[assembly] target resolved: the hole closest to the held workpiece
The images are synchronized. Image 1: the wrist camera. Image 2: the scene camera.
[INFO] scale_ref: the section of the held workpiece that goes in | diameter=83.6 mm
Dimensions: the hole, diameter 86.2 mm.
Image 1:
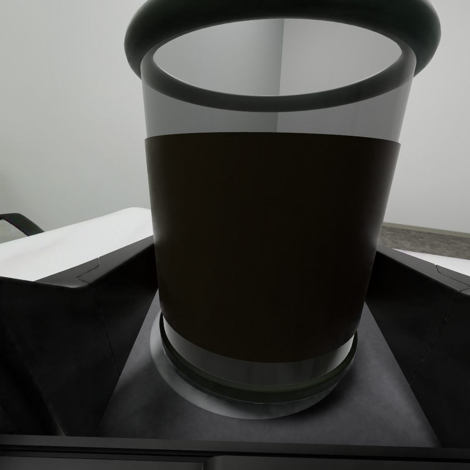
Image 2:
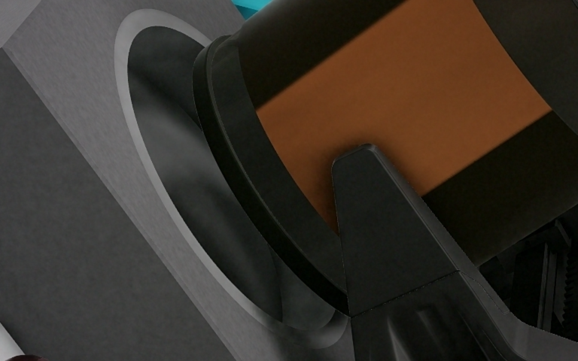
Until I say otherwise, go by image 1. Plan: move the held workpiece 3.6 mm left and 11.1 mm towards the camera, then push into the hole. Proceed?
No. That move goes the wrong way. Swing the held workpiece's tail end 4° towards the camera, pivoting on its leading end. Shift the held workpiece 3.6 mm left and 11.1 mm away from the camera. Then slide it straight in.
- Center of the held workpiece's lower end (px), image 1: (255, 316)
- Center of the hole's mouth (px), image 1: (247, 320)
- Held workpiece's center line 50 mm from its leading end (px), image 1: (261, 209)
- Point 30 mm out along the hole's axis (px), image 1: (249, 268)
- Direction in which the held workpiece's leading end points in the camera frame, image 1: [-0.03, 0.96, 0.29]
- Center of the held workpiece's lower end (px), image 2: (301, 184)
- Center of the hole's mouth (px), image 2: (236, 176)
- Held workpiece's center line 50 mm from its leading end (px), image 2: (460, 73)
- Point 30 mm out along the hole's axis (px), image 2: (334, 116)
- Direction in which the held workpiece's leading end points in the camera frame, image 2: [-0.77, 0.54, 0.36]
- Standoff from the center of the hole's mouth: 11.4 mm
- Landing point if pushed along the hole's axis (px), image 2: (264, 206)
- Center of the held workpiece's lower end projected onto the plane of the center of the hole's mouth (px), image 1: (254, 336)
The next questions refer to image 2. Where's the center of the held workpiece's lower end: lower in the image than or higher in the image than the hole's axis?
Lower
